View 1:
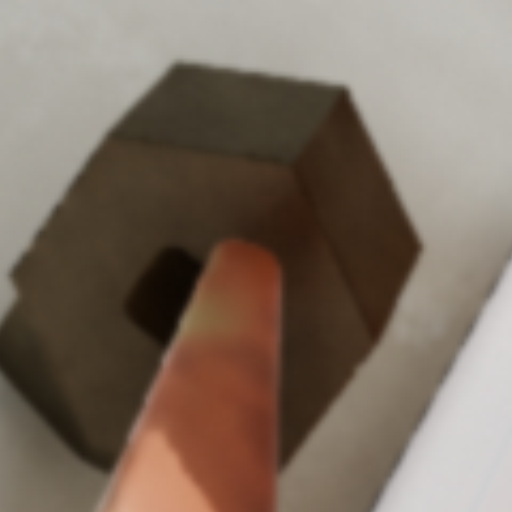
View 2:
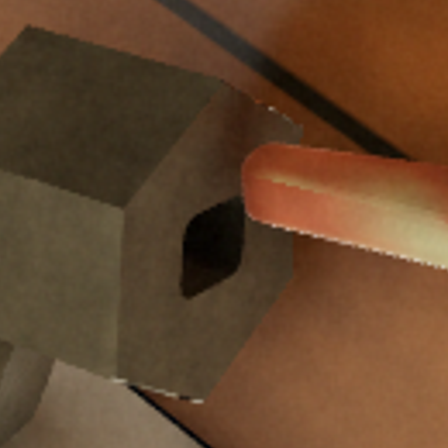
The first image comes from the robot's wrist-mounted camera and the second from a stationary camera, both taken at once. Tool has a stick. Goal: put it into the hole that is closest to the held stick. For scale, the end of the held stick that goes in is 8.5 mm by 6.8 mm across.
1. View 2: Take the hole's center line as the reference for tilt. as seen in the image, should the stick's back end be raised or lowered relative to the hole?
it should be lowered.
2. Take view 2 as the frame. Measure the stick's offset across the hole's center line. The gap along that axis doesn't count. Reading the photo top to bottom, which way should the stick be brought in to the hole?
Toward the bottom
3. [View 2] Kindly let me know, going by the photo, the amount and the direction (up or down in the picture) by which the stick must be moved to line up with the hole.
Down, 7.4 mm
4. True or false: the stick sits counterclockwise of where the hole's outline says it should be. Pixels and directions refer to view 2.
True.
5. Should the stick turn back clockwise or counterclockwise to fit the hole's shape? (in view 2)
clockwise
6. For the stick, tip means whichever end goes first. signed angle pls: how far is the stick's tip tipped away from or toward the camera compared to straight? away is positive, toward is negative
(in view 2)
-7°
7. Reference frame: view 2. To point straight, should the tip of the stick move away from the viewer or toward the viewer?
away
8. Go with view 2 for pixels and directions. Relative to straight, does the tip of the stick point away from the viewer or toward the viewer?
toward
